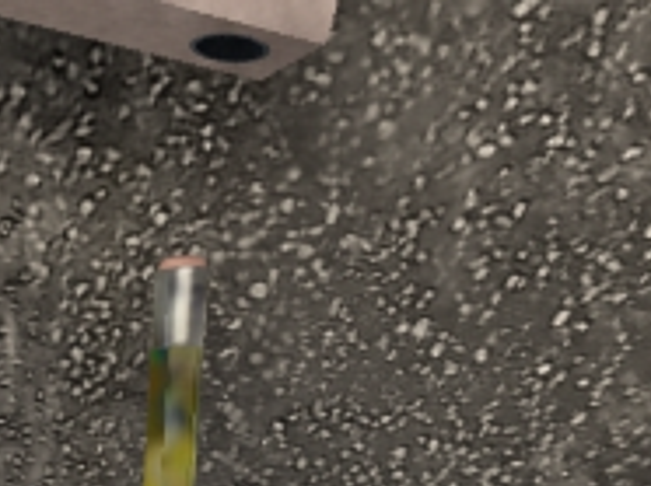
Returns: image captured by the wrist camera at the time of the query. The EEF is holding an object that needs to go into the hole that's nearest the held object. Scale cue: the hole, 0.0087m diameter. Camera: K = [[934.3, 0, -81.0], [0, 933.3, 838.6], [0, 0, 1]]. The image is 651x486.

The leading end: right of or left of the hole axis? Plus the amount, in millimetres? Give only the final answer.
0.4 mm left

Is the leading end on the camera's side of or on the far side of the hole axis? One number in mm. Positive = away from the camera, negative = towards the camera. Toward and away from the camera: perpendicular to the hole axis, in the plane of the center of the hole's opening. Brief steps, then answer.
Leading end at [180, 258], hole at [229, 48]
Gap along the axis ≈ 22.7 mm
Pushed straight in, it lands at [223, 60]
Its miss has a component of 12.5 px away from the camera
Scale that way ≈ 2.86 px/mm
Offset = 12.5 / 2.86 = 4.4 mm
Answer: 4.4

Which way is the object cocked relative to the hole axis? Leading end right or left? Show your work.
Leading end at [180, 258]
20 mm back along its center line: [170, 412]
If it were straight, that would be at [146, 411]
The difference has a component of 23.9 px right
At about 6.69 px/mm, that's 23.9 / 6.69 = 3.6 mm
Its rear end leans asin(3.6 / 20) = 10° that way, so its leading end points left
Answer: left
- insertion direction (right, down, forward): [0.14, -0.90, -0.42]
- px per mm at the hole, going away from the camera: 3.0
